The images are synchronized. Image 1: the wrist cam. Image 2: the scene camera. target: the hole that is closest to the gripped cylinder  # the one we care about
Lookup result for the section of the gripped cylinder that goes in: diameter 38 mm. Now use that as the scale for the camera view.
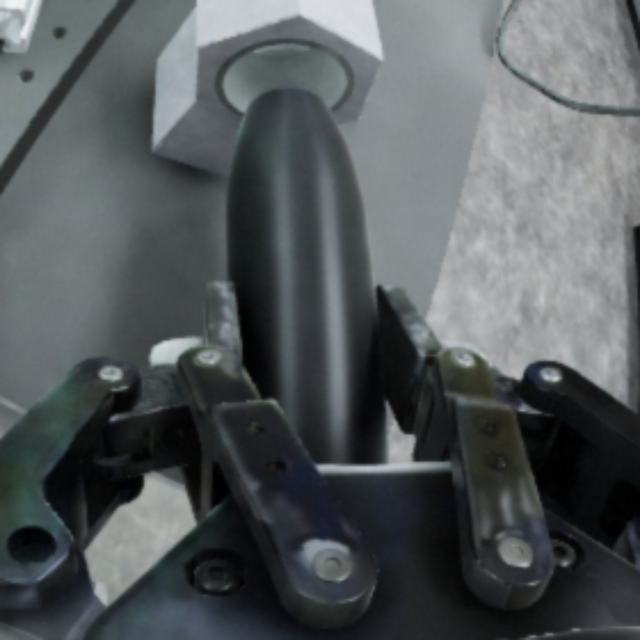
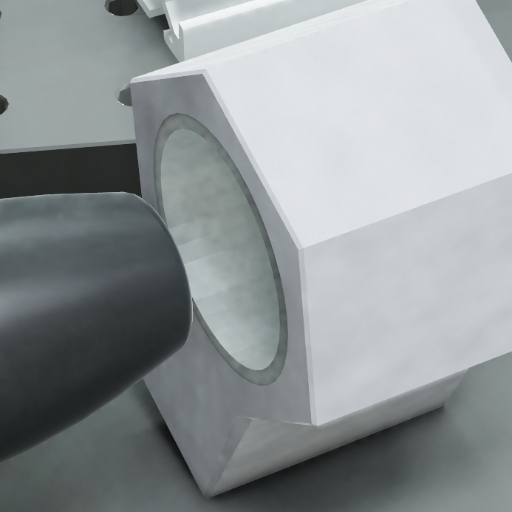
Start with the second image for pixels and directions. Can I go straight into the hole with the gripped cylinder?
Yes. It's lined up and straight, so slide it straight in.
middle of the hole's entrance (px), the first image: [285, 85]
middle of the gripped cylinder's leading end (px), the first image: [286, 110]
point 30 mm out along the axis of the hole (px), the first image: [290, 165]
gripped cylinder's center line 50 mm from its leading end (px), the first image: [299, 257]
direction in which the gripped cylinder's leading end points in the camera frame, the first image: [0.00, -0.95, 0.31]
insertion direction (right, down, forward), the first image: [0.02, -0.96, 0.29]
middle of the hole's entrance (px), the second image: [218, 250]
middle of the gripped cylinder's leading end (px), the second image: [158, 268]
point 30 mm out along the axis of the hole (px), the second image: [39, 314]
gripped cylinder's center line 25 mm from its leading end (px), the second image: [8, 321]
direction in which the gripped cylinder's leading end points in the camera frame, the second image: [0.85, -0.31, 0.43]
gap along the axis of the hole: 10.1 mm
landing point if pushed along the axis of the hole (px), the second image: [218, 247]
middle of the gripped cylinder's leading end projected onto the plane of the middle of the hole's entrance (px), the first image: [284, 84]
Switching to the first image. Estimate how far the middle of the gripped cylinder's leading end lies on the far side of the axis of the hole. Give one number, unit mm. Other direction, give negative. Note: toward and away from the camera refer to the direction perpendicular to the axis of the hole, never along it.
-0.4
